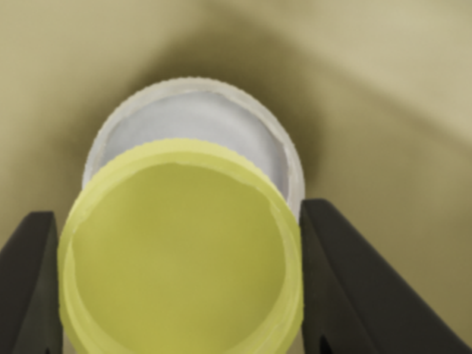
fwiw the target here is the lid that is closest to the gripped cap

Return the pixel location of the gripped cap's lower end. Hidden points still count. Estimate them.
(179, 252)

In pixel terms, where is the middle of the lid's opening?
(193, 195)

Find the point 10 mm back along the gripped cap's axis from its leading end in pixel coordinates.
(182, 277)

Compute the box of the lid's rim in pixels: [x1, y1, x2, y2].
[87, 89, 299, 299]

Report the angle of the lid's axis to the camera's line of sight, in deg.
14

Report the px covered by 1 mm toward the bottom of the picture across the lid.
5.6

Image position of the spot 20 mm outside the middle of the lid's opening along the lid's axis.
(199, 225)

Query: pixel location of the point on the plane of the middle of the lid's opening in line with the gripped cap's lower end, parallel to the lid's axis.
(170, 170)

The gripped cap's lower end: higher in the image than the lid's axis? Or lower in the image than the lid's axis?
higher

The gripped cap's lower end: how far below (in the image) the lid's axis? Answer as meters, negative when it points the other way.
-0.0043

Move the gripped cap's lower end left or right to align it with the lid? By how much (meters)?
0.0041 m right

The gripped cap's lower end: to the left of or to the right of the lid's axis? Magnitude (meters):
0.0041 m left

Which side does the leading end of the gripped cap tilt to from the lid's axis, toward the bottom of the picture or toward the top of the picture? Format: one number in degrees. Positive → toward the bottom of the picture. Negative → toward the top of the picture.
0

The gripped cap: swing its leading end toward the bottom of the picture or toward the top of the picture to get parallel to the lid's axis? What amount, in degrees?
0°

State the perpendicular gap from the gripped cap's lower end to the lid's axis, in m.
0.0060
